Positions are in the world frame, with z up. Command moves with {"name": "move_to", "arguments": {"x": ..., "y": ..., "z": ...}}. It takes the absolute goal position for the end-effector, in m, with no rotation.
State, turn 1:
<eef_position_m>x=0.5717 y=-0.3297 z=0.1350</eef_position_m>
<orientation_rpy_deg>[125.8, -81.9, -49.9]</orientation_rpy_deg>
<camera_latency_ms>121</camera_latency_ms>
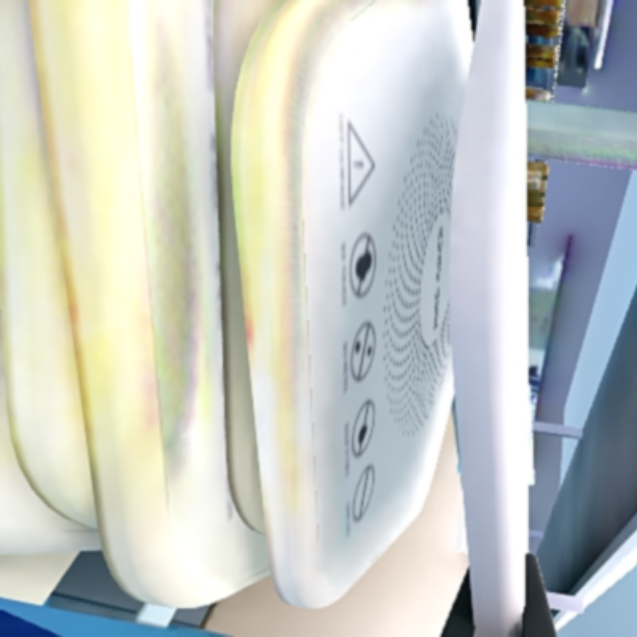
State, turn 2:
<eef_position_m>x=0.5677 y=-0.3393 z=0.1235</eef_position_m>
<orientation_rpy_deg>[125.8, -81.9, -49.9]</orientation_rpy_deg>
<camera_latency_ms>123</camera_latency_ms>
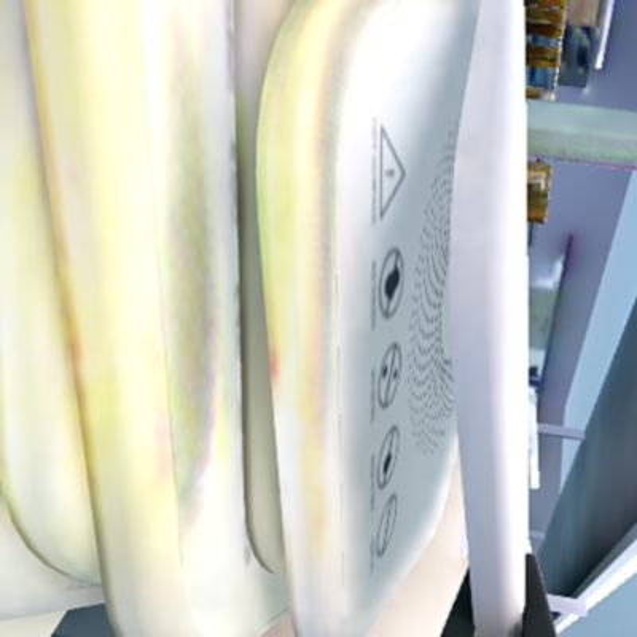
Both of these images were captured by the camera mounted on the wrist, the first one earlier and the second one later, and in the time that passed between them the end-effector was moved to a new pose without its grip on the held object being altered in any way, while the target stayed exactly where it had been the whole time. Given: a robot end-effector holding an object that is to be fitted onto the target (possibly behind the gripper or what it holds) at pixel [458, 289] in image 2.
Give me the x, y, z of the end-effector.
x=0.5677 y=-0.3393 z=0.1235
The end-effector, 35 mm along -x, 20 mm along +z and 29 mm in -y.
{"name": "move_to", "arguments": {"x": 0.5327, "y": -0.3683, "z": 0.1435}}
